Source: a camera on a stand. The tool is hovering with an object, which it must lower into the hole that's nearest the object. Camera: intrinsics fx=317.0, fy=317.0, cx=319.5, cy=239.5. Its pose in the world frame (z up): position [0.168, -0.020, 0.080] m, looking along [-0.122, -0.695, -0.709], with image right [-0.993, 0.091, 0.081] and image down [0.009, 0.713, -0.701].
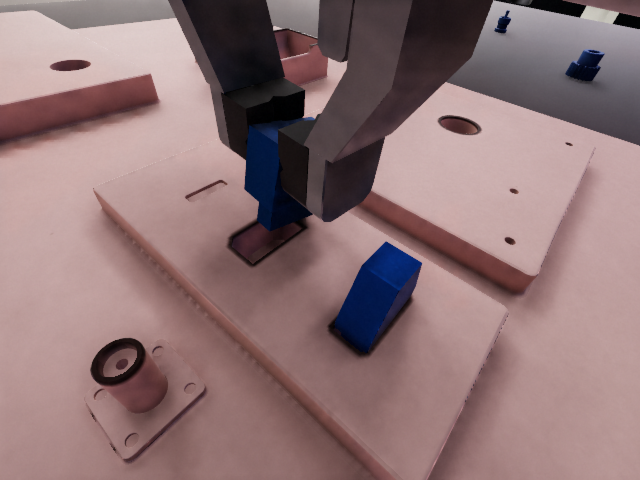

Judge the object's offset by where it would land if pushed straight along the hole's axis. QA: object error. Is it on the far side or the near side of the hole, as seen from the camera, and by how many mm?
Far side, 4.2 mm
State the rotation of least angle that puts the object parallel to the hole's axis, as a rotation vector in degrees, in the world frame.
[-5, 9, 0]
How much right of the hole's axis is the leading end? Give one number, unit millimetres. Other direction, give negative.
5.1
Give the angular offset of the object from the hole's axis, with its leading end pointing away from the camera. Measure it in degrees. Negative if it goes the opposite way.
-5
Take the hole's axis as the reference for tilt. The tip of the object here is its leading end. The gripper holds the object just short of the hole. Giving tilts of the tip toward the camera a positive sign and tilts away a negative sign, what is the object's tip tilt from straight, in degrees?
+5°
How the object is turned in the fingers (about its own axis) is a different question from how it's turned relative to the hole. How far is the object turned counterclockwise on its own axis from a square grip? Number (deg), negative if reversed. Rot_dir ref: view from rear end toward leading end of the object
0
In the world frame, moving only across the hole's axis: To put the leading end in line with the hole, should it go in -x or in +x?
+x
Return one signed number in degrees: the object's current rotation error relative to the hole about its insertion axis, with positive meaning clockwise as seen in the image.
5
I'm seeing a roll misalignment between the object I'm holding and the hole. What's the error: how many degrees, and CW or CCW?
5° CW
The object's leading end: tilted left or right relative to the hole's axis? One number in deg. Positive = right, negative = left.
-9
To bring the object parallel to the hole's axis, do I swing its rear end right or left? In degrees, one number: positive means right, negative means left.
-9
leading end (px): (283, 215)
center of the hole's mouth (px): (266, 233)
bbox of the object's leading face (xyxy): [256, 203, 310, 231]
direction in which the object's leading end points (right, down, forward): [-0.22, 0.76, 0.61]
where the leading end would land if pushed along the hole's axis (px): (283, 223)
